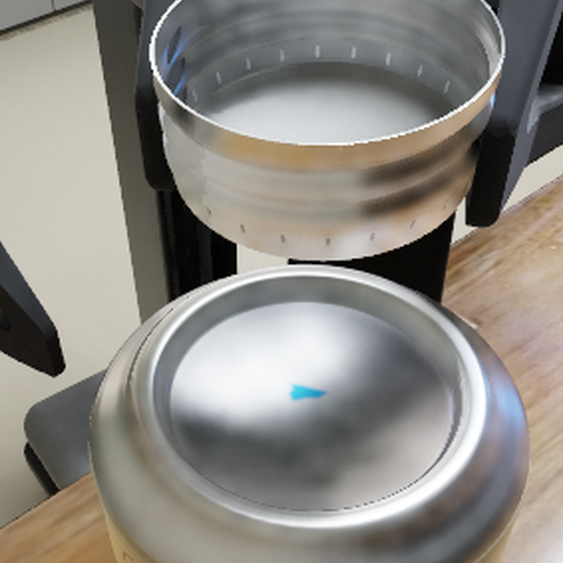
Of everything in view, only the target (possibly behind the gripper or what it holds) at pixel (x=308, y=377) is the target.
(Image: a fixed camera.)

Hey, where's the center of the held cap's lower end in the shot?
(321, 160)
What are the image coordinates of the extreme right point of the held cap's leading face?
(473, 162)
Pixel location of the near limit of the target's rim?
(301, 508)
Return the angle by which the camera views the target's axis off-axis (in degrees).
42 degrees
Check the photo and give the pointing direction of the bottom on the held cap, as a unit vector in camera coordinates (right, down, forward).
[0.06, 0.63, 0.77]
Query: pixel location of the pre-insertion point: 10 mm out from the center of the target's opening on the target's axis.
(310, 328)
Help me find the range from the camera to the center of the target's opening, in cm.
12.5 cm
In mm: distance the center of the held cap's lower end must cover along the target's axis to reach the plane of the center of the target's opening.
31.4 mm
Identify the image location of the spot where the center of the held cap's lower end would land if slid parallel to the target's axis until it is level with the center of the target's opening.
(312, 336)
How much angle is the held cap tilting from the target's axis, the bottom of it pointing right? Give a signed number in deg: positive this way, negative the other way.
1
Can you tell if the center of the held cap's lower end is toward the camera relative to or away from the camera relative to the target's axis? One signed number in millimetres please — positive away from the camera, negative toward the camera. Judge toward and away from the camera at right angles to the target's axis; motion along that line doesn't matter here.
8.4
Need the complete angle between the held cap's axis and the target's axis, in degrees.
5 degrees
